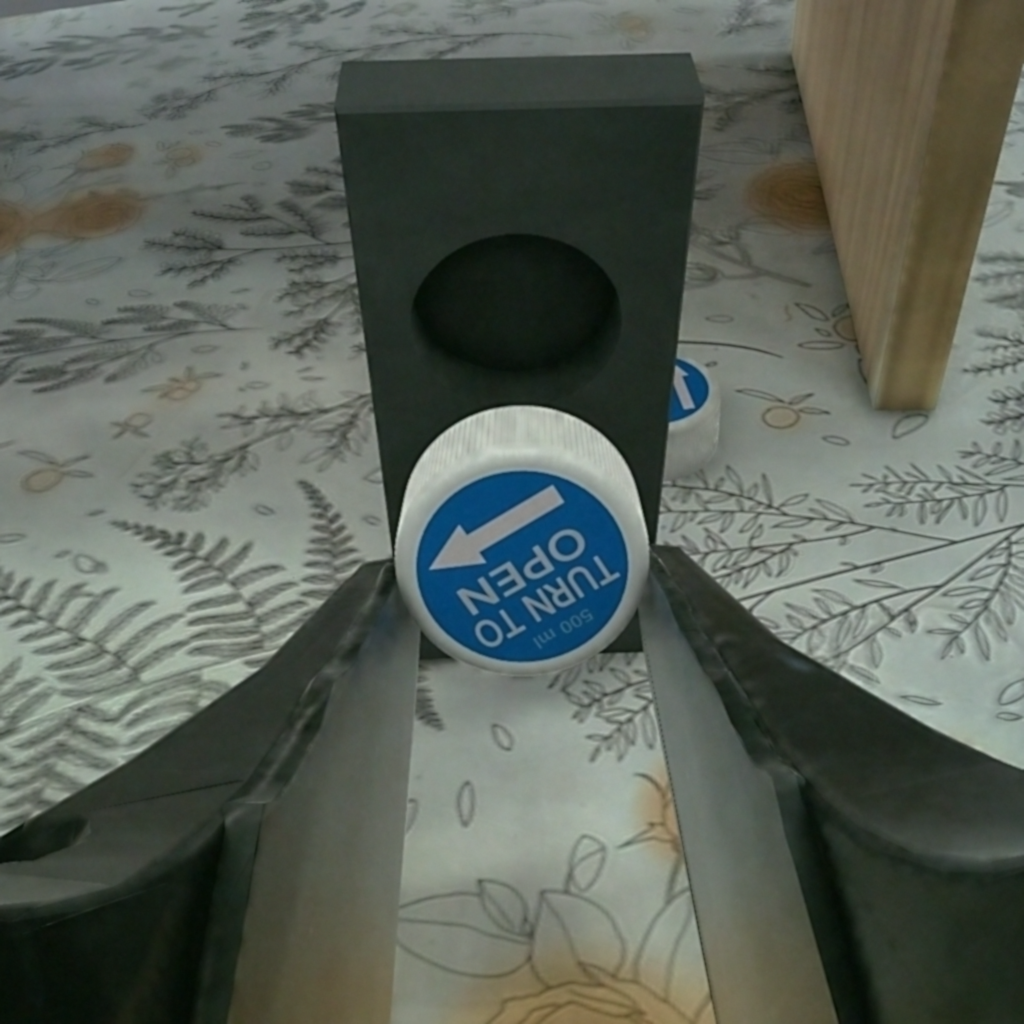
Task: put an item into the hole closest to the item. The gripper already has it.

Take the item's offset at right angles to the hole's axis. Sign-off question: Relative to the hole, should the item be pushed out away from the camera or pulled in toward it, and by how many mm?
In toward the camera, 2.8 mm
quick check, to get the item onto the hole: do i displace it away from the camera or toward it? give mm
toward the camera, 2.8 mm
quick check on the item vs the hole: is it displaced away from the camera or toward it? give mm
away from the camera, 2.8 mm
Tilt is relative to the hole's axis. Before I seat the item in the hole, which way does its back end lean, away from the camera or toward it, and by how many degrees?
Toward the camera, by 22 degrees.
